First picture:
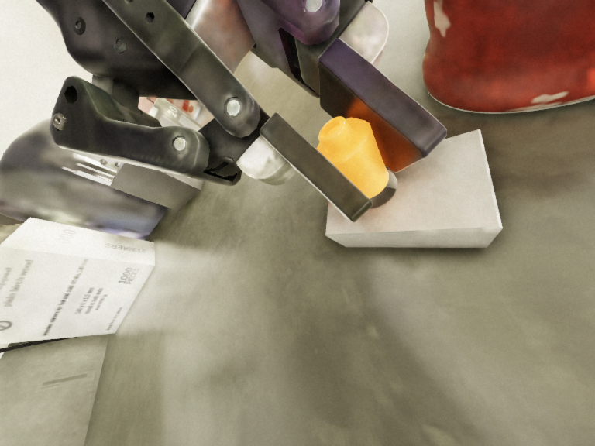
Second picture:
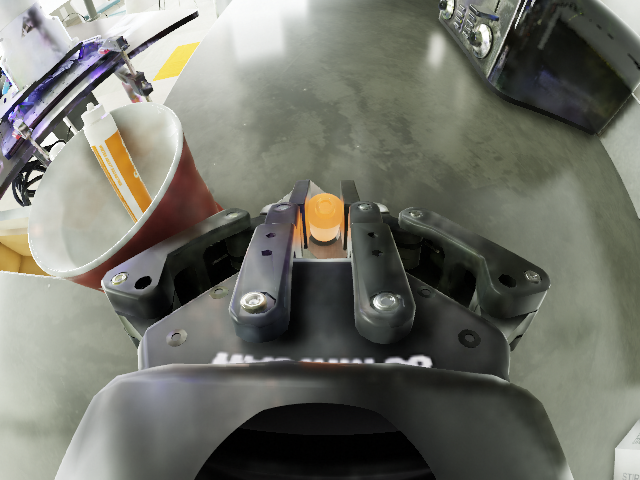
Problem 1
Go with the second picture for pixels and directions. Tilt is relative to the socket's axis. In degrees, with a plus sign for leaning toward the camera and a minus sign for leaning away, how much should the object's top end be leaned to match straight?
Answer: -5.8°
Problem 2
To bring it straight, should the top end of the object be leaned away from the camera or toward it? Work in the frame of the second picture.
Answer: Lean it 5.8 degrees away from the camera.
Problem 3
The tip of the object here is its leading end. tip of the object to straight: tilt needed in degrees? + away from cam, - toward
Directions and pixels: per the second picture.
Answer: -5.8°
